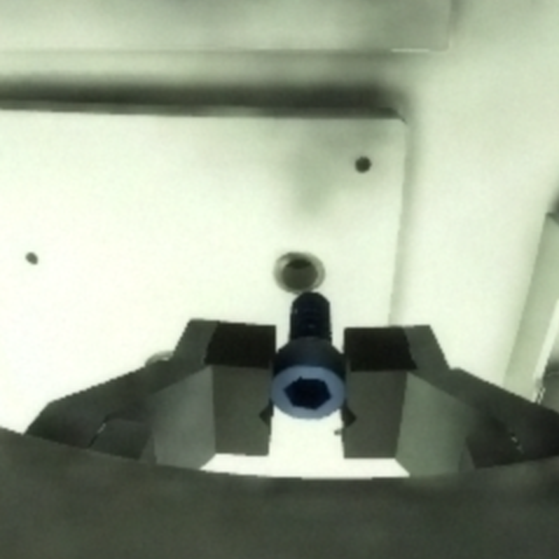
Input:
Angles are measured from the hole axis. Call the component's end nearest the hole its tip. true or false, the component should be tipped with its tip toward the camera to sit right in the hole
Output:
true

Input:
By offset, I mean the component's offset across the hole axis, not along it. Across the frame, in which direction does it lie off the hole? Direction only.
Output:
right

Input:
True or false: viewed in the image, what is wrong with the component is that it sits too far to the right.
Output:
True

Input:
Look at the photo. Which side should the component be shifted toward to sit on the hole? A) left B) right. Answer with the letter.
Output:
A

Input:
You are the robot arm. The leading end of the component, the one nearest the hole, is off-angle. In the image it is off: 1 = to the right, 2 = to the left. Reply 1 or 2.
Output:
1

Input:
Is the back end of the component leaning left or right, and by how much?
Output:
Left, 4°

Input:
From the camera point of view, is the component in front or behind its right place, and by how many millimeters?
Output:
In front, 4.2 mm

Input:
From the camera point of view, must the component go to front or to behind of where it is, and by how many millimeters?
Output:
To behind, 4.2 mm

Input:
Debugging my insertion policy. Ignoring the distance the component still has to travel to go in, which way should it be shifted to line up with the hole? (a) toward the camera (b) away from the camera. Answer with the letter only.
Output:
b
